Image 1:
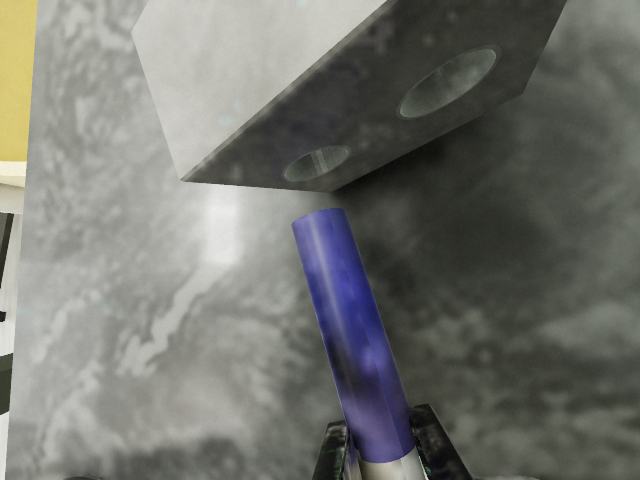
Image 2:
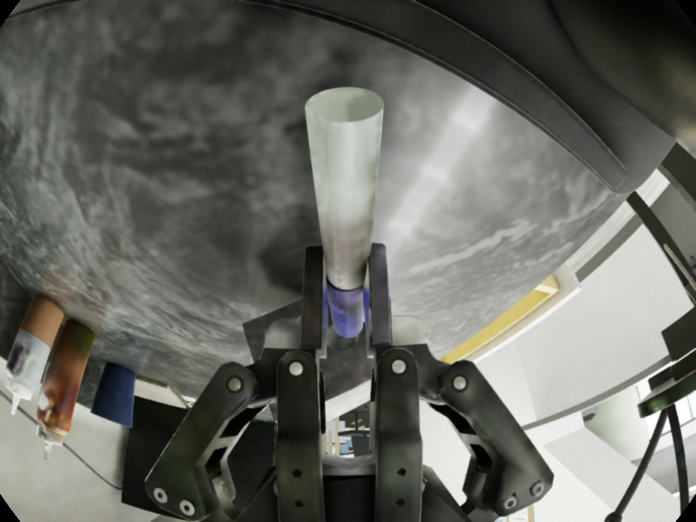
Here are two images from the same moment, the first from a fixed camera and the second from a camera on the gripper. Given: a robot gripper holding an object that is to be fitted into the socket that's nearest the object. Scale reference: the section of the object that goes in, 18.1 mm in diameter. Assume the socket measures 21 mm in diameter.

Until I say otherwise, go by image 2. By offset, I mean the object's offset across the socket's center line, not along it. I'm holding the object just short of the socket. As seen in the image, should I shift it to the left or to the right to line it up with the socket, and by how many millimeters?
To the left, 5 mm
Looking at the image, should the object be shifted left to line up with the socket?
Yes
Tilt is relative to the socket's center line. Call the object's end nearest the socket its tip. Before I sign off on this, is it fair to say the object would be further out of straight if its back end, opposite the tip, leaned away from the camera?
No
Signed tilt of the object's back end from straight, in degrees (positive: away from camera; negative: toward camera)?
-9°
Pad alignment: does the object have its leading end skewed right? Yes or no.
yes
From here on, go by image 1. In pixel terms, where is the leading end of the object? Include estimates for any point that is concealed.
(318, 218)
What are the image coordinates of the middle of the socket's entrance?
(316, 165)
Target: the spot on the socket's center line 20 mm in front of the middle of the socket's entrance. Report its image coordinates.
(338, 225)
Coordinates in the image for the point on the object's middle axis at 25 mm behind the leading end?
(343, 296)
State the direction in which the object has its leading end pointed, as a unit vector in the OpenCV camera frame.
[-0.30, -0.93, 0.21]
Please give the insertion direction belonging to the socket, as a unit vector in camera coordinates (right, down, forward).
[-0.34, -0.94, 0.06]
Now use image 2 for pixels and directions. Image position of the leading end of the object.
(348, 323)
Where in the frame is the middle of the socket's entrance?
(341, 336)
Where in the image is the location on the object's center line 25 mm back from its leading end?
(346, 308)
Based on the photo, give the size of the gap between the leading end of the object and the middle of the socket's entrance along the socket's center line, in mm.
16
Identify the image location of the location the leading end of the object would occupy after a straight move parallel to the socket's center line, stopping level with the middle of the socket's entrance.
(349, 334)
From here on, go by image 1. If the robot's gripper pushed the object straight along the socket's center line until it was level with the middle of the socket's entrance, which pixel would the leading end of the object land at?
(301, 172)
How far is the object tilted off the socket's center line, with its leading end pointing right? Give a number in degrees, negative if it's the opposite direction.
2
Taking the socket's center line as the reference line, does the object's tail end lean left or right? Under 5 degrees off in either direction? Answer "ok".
ok
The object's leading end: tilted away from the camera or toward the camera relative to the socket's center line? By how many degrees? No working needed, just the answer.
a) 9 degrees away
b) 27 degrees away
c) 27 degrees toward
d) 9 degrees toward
a
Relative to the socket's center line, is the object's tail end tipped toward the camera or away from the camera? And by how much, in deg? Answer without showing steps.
9 degrees toward
